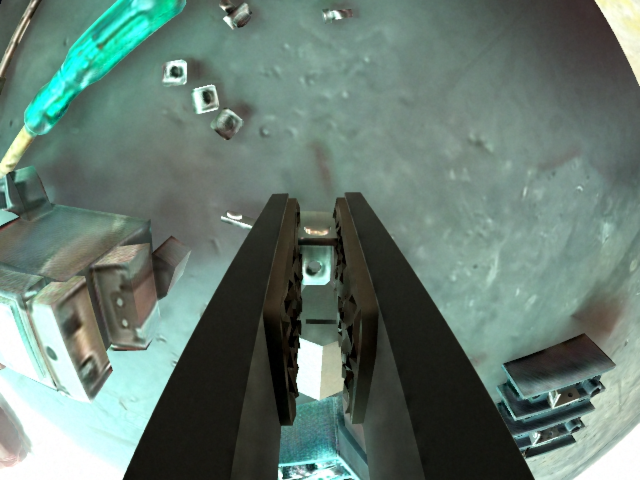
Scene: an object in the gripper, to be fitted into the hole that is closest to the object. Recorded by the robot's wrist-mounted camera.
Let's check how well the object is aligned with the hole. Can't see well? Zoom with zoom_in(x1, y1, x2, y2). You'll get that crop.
zoom_in(210, 140, 420, 350)
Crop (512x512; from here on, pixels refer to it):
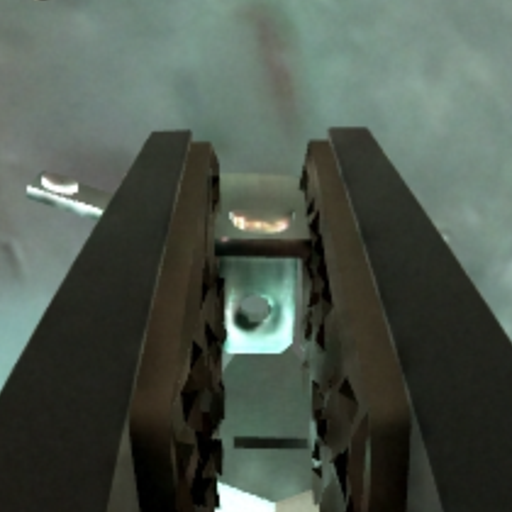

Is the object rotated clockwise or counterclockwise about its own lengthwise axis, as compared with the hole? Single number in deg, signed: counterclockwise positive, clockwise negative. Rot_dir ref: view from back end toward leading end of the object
1

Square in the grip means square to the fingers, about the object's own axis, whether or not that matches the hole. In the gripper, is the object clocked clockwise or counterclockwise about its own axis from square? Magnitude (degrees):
Counterclockwise, 1°

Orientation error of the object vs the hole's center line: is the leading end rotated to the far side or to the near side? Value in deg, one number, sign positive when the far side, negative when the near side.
8

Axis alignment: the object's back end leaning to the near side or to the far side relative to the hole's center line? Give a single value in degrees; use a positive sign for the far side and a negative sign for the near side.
-8
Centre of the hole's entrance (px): (271, 443)
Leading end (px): (253, 348)
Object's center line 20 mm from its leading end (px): (258, 195)
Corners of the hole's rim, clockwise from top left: (233, 436), (307, 438), (309, 449), (233, 448)
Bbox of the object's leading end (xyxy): [215, 343, 291, 353]
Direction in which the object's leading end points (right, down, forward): [-0.04, 0.88, 0.47]
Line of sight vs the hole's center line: 55°
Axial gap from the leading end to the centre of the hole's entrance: 14.0 mm
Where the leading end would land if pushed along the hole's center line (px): (250, 443)
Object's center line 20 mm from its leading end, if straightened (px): (259, 186)
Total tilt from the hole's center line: 8°
